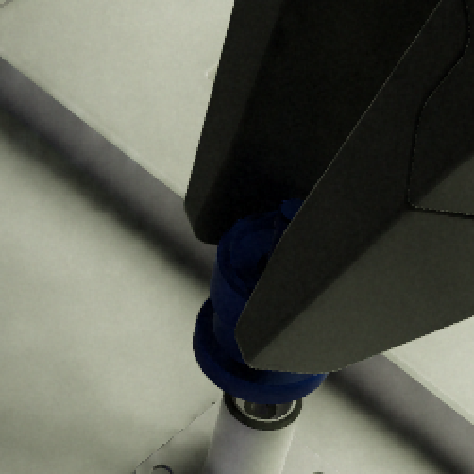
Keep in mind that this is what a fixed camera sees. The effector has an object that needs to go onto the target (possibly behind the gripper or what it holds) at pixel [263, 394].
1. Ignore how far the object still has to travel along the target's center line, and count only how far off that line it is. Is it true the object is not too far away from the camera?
No
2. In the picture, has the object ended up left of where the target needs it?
Yes
